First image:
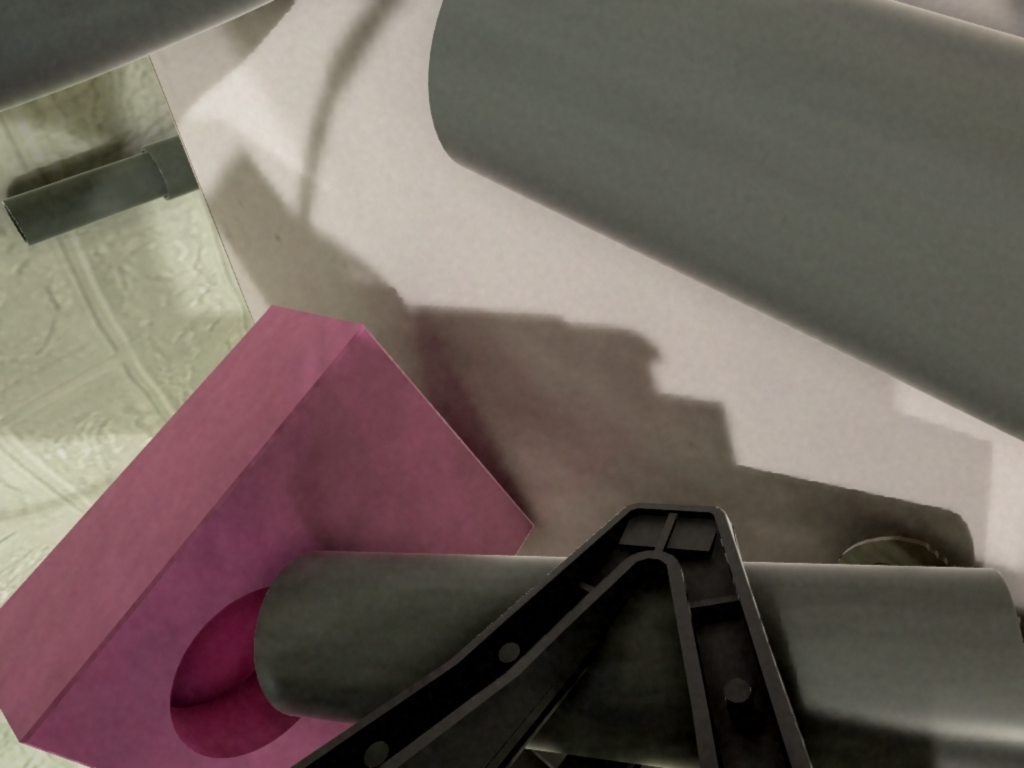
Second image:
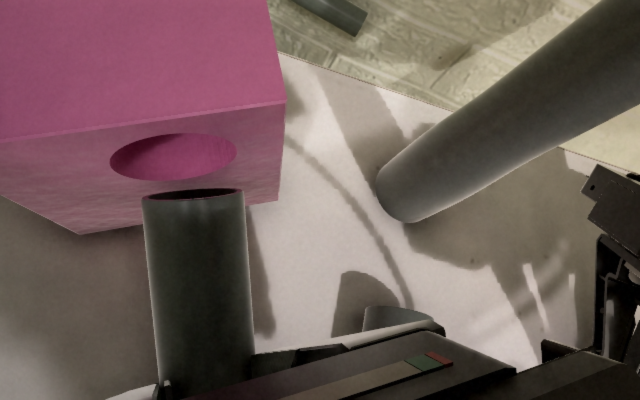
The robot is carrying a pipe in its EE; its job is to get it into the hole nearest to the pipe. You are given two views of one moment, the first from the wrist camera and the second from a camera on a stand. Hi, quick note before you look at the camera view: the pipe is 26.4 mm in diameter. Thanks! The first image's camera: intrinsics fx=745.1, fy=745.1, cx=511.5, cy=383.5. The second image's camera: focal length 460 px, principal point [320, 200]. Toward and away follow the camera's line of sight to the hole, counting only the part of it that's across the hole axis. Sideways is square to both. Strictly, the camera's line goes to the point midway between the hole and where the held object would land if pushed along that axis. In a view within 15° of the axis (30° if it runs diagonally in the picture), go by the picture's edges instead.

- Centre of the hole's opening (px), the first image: [259, 670]
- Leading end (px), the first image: [309, 630]
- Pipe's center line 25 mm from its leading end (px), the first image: [438, 641]
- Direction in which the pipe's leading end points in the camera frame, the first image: [-0.91, 0.07, 0.40]
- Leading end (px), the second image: [193, 193]
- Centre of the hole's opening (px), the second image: [176, 159]
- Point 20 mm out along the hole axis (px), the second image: [187, 237]
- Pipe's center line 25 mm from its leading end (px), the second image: [201, 284]
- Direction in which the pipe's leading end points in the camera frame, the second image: [-0.05, -0.99, -0.13]
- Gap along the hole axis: 6.4 mm
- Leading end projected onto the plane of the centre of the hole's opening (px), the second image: [190, 171]
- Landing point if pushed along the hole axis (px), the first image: [289, 615]
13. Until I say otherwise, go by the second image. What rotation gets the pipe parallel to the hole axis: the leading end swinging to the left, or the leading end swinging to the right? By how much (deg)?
3° left
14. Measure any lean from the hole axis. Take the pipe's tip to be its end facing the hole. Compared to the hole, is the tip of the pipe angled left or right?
Right.
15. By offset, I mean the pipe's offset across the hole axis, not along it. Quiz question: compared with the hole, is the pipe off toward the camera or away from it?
Away from it
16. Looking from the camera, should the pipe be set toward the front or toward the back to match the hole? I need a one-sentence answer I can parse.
It should be set toward the front.
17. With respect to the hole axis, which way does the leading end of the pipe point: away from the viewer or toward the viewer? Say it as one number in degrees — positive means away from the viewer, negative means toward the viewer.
-23
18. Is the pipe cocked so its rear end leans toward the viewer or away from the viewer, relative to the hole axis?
Away
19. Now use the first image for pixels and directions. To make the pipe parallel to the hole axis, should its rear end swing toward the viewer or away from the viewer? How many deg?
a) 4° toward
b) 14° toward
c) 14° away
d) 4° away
a
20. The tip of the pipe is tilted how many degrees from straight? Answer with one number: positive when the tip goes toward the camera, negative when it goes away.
+4°
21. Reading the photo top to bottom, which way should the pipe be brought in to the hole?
Toward the bottom
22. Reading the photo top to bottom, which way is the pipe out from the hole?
Toward the top
